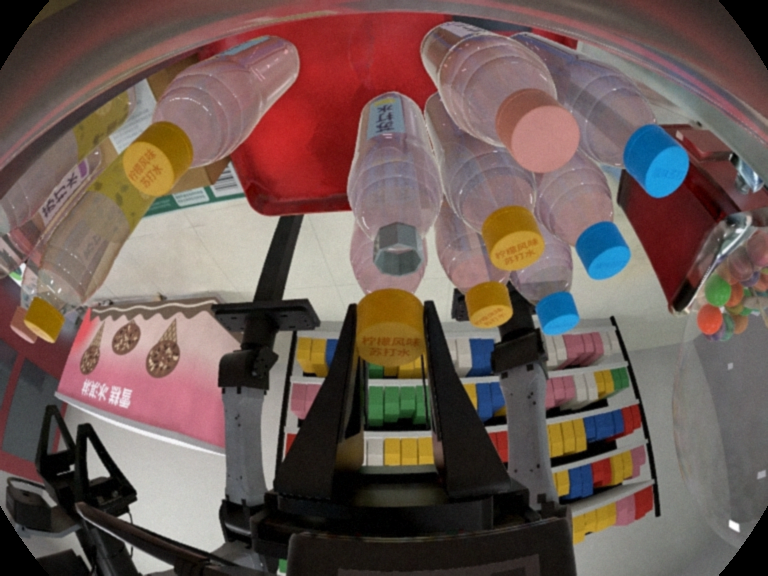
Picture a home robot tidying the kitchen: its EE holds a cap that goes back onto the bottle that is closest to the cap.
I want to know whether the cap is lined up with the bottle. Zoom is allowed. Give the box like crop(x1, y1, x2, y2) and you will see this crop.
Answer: crop(280, 200, 480, 400)
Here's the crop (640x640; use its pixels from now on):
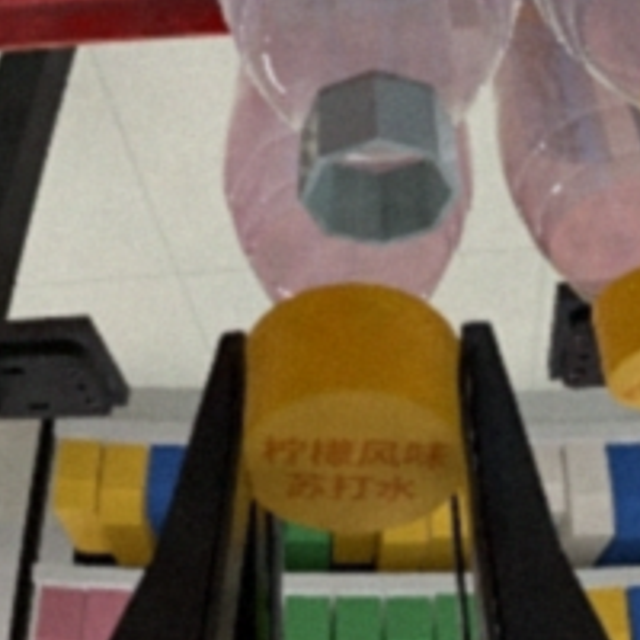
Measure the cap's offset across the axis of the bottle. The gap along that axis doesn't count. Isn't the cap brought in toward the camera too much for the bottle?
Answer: No
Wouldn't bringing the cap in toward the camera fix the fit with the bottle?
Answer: Yes
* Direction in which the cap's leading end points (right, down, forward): [0.00, -0.65, 0.76]
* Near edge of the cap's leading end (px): [348, 282]
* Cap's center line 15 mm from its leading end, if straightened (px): [353, 462]
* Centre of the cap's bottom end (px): [352, 366]
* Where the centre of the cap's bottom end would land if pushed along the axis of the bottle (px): [349, 206]
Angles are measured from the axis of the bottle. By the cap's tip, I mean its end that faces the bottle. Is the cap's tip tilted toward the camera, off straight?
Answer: No.
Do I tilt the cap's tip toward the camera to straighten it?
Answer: Yes.
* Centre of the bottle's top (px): [380, 196]
